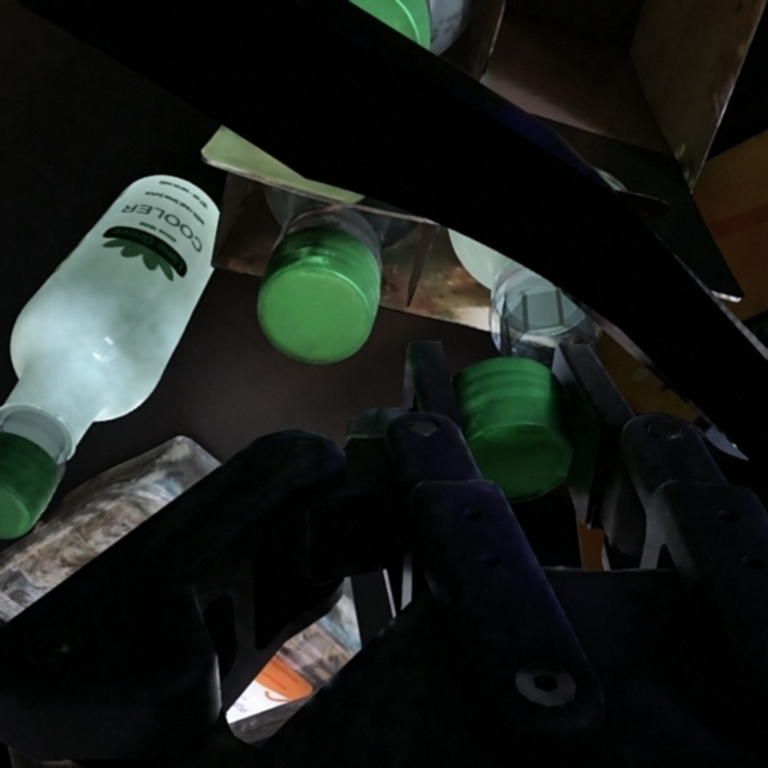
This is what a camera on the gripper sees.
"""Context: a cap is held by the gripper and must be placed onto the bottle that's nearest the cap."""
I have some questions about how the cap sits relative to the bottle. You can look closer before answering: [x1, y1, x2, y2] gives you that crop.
[330, 210, 680, 560]
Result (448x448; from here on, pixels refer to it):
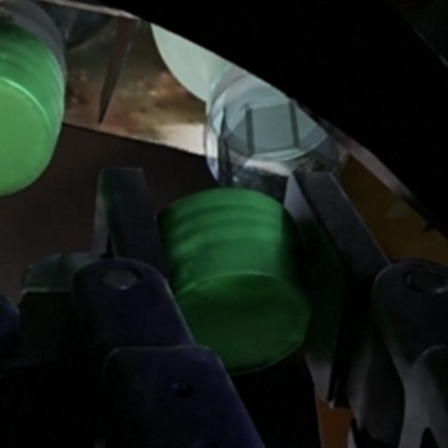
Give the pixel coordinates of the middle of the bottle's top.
(282, 194)
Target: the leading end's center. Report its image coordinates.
(217, 242)
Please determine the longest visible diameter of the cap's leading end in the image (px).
160 px
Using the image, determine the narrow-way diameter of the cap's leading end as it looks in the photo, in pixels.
108 px
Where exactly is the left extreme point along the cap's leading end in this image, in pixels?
(137, 253)
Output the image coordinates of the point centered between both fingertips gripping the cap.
(212, 226)
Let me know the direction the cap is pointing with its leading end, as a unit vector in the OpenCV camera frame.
[-0.03, -0.72, 0.70]
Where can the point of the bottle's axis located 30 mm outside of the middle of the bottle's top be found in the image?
(295, 317)
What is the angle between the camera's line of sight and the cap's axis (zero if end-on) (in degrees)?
48°
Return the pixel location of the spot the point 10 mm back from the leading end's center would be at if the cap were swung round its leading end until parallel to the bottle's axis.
(218, 283)
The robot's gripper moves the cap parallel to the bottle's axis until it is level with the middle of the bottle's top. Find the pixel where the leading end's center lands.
(216, 204)
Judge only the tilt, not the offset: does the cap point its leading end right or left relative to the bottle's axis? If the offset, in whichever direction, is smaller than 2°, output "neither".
left
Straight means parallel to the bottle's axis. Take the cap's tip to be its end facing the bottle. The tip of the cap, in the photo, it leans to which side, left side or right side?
left
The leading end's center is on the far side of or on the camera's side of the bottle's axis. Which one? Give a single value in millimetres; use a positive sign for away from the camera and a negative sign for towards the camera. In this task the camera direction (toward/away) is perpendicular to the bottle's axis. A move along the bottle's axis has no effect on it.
1.2
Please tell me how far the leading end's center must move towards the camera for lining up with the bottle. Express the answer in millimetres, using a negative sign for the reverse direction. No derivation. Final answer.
1.2
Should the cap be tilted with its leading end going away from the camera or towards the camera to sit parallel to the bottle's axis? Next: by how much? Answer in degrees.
away, 10°
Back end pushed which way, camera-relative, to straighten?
Toward the camera.
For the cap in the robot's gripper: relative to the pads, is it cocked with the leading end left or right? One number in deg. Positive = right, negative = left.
-1
